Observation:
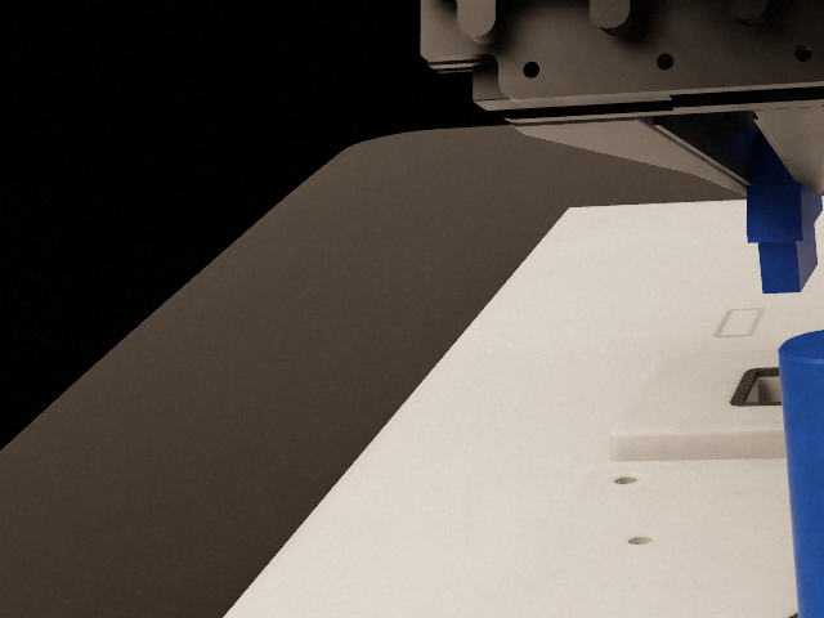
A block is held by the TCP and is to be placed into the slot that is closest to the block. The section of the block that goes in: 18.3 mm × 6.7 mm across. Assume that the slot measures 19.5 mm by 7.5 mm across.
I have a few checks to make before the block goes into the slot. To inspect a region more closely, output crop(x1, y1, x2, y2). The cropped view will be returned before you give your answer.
crop(374, 90, 824, 540)
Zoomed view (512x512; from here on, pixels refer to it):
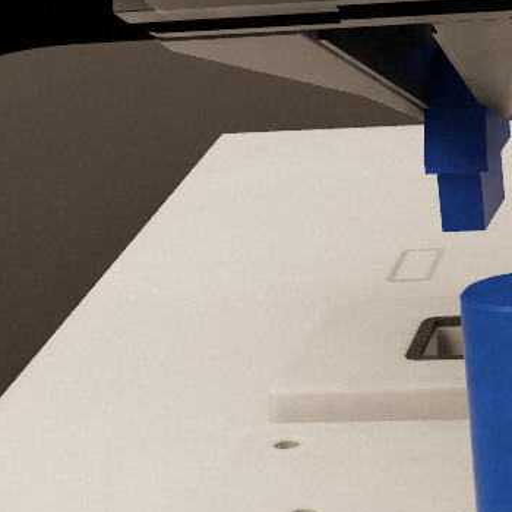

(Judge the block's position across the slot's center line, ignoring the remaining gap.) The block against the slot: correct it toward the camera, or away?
away

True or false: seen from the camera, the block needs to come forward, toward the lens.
False

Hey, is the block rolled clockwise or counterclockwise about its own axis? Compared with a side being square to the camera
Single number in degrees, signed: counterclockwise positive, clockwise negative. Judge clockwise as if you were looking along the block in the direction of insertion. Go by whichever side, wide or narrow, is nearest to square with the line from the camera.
-11.4

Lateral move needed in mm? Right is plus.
-5.1 mm

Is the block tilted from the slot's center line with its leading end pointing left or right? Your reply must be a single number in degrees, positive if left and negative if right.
-0.8

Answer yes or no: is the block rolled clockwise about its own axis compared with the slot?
Yes

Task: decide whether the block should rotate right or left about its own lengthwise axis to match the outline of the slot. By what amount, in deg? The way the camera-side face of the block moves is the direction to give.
2.8 deg right
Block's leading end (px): (474, 214)
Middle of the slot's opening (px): (450, 337)
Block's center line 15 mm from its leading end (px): (465, 120)
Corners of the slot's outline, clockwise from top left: (435, 320), (481, 318), (465, 354), (418, 356)
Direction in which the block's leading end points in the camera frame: [0.12, 0.96, 0.26]
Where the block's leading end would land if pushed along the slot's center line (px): (484, 350)
